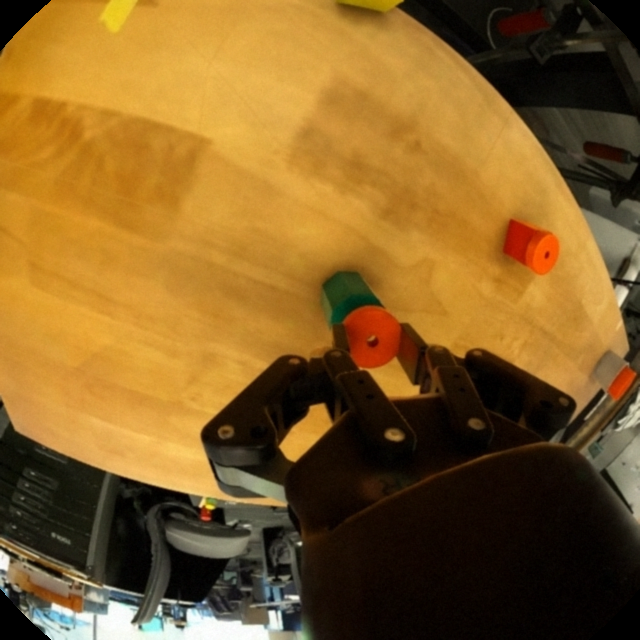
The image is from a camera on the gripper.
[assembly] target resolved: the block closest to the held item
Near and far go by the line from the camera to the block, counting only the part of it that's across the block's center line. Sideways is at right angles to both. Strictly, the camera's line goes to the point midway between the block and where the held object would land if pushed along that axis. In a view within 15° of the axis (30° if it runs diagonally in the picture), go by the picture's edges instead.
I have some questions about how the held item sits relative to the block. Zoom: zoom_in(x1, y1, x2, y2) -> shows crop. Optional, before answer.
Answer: zoom_in(290, 250, 430, 390)
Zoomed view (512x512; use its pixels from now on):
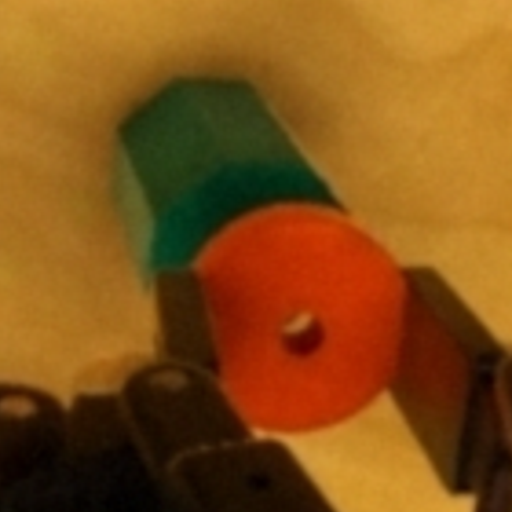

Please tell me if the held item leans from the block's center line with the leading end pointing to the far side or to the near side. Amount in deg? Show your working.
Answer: If it were straight, the held item would be seen about 41° from end-on
It's seen about 25° from end-on
Its rear end leans 41 - 25 = 16° to the near side, so its leading end points to the far side
So: 16 degrees to the far side

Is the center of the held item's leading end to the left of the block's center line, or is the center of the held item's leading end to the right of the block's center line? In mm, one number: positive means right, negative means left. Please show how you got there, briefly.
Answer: Leading end at [290, 309], block at [249, 256]
Gap along the axis ≈ 17.6 mm
Pushed straight on, it lands at [259, 252]
Its miss has a component of 10.6 px right
Scale that way ≈ 5.59 px/mm
Offset = 10.6 / 5.59 = 1.9 mm
So: 1.9
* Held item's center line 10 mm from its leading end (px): [302, 333]
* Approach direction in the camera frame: [-0.17, -0.53, 0.83]
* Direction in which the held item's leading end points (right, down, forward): [-0.03, -0.33, 0.94]
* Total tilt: 16 degrees
